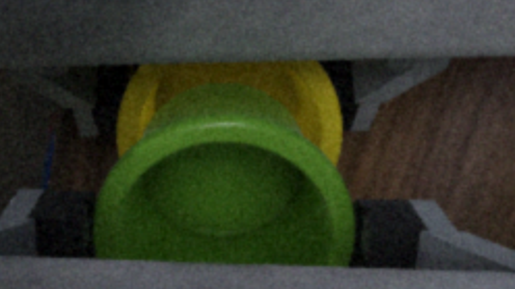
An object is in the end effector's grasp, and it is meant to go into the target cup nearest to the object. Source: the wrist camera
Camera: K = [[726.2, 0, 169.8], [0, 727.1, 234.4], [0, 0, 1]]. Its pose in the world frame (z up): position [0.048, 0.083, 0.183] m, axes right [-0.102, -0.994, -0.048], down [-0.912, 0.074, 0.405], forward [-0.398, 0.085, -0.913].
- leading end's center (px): [221, 162]
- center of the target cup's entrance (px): [228, 140]
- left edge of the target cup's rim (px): [137, 148]
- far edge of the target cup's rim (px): [234, 225]
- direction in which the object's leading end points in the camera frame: [0.06, -0.50, 0.86]
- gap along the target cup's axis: 6 mm
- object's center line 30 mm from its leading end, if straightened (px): [224, 210]
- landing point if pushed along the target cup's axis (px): [221, 154]
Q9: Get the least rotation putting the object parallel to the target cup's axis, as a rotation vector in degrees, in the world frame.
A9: [1, 6, 0]
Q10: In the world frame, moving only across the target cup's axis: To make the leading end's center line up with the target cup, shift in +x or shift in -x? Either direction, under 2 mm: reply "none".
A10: +x
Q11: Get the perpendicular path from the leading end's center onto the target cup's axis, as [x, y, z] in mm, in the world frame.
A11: [3.3, -2.0, 0.0]
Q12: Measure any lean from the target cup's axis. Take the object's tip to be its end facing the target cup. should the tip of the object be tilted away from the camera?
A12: yes
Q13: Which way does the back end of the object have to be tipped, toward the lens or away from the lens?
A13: Toward the lens
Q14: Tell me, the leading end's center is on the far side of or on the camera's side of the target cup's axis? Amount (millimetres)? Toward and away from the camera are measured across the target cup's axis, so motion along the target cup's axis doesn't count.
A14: far side, 3 mm
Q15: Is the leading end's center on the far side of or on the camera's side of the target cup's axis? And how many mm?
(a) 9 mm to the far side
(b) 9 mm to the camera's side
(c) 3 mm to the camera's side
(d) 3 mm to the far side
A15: d
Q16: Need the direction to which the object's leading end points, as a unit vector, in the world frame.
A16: [0.11, -0.02, -0.99]
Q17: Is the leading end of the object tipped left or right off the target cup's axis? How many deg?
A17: right, 1°
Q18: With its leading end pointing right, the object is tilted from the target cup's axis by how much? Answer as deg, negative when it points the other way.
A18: 1
